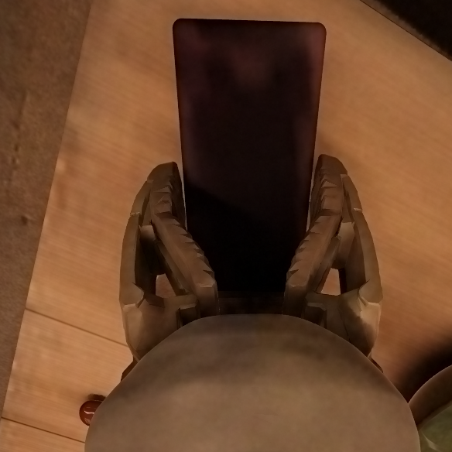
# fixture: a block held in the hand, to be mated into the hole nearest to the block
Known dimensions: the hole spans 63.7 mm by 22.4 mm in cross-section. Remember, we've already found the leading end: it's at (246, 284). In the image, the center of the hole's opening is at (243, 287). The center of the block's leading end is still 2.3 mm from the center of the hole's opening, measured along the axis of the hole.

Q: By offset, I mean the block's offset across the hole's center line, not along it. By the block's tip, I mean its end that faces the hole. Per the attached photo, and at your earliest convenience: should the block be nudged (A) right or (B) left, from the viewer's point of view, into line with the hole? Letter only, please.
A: B
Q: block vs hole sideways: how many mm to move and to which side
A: 1.9 mm, left
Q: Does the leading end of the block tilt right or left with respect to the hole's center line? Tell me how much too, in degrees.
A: left, 3°
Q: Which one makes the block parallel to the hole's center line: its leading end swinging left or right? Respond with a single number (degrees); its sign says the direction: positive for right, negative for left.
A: 3
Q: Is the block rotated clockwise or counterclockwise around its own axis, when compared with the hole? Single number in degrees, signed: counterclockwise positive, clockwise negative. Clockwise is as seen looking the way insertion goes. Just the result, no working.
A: 1
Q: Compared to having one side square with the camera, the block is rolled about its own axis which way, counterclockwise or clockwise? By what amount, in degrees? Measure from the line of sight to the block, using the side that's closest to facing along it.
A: 0°
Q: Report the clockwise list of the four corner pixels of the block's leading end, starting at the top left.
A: (196, 274), (295, 276), (298, 294), (192, 292)
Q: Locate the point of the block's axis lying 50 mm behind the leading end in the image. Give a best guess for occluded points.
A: (247, 202)
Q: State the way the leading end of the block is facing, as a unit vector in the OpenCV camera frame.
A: [-0.03, 0.84, 0.54]
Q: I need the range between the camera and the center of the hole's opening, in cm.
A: 23.5 cm
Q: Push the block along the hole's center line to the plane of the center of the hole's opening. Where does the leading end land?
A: (246, 287)
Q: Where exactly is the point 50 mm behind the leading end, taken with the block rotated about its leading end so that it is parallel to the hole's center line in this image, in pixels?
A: (242, 203)
